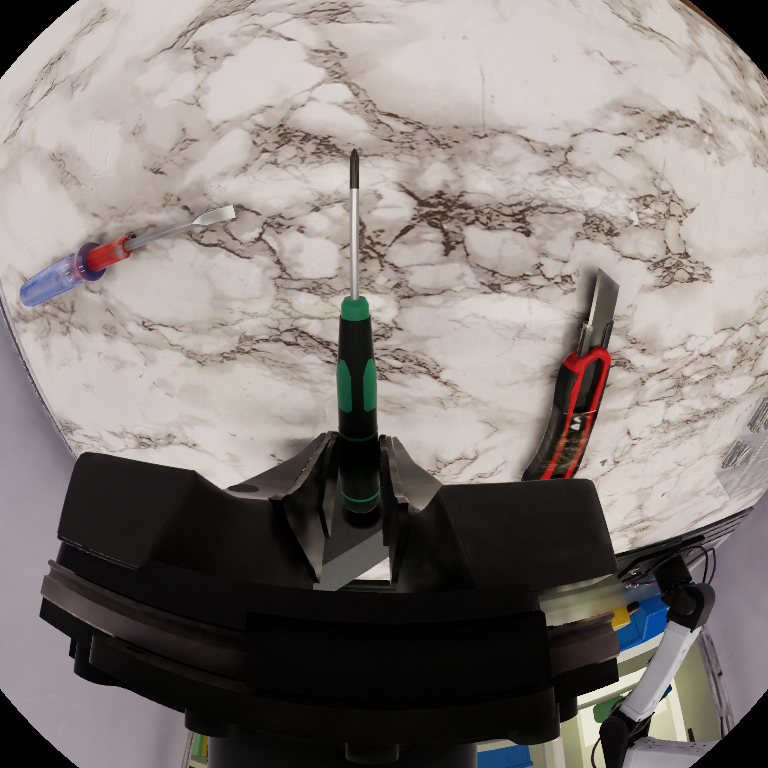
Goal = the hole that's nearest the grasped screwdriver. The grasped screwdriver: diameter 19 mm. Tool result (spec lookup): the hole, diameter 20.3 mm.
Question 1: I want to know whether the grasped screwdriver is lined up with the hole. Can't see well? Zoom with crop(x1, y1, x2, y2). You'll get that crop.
crop(290, 400, 450, 560)
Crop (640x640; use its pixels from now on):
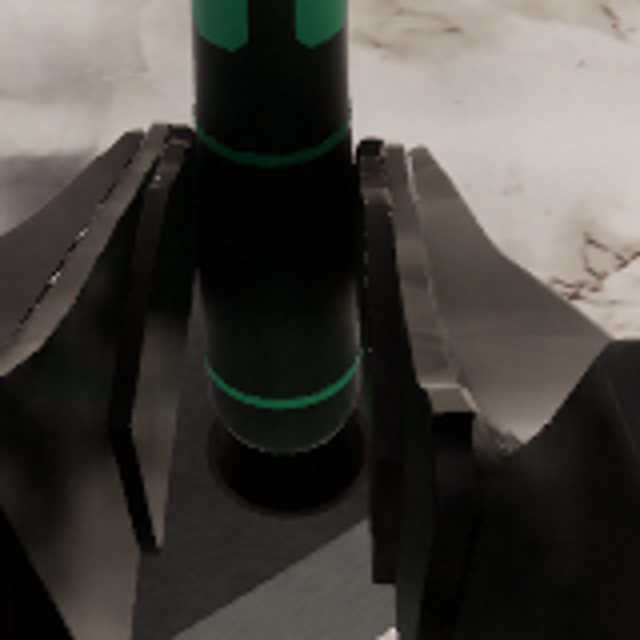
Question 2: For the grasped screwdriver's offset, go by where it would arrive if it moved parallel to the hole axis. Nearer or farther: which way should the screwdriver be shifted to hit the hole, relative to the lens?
Farther
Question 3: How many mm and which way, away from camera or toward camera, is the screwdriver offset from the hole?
2 mm toward the camera.
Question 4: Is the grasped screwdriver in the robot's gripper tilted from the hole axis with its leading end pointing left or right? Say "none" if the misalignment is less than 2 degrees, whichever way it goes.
none
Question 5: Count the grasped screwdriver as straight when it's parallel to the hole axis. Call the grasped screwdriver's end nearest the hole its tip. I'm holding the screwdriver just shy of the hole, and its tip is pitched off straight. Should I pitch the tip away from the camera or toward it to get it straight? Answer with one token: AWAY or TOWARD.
AWAY
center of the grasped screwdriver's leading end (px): (284, 406)
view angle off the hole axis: 34 degrees
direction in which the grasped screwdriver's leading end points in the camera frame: [-0.02, 0.85, 0.52]
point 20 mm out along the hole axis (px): (283, 358)
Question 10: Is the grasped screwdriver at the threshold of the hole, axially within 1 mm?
no
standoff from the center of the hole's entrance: 12 mm
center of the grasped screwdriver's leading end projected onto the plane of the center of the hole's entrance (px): (288, 458)
